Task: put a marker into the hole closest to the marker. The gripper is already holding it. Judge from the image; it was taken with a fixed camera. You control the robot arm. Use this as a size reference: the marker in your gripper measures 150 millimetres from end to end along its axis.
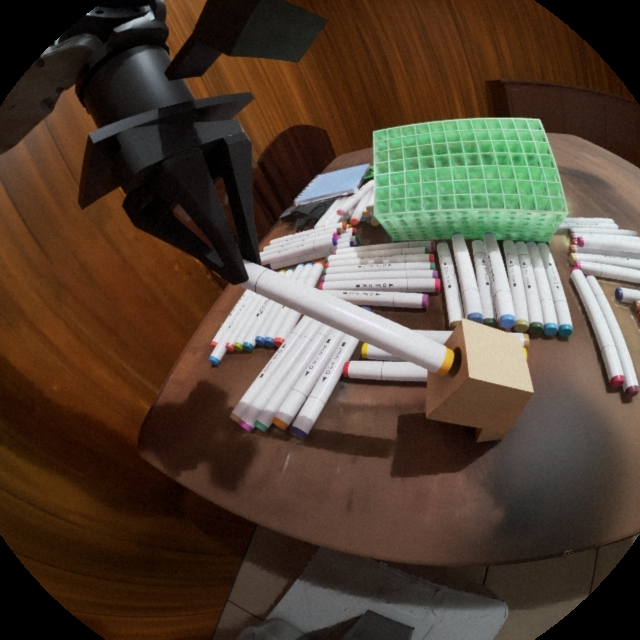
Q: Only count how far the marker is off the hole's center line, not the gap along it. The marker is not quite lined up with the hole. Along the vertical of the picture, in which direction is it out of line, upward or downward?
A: Downward
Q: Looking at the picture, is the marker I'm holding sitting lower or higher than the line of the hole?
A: lower
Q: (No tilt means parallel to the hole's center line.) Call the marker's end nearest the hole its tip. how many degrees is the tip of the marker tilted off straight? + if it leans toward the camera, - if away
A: +7°
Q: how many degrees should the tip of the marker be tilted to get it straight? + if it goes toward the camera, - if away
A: -7°
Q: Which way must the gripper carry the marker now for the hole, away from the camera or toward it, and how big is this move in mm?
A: Toward the camera, 4 mm.
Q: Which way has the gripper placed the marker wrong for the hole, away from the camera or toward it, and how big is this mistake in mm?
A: Away from the camera, 4 mm.
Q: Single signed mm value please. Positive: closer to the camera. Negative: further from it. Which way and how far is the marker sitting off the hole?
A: -4
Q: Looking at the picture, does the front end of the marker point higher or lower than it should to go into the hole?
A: lower
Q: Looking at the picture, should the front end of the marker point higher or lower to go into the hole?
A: higher
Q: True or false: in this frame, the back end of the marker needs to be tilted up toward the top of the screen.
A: False
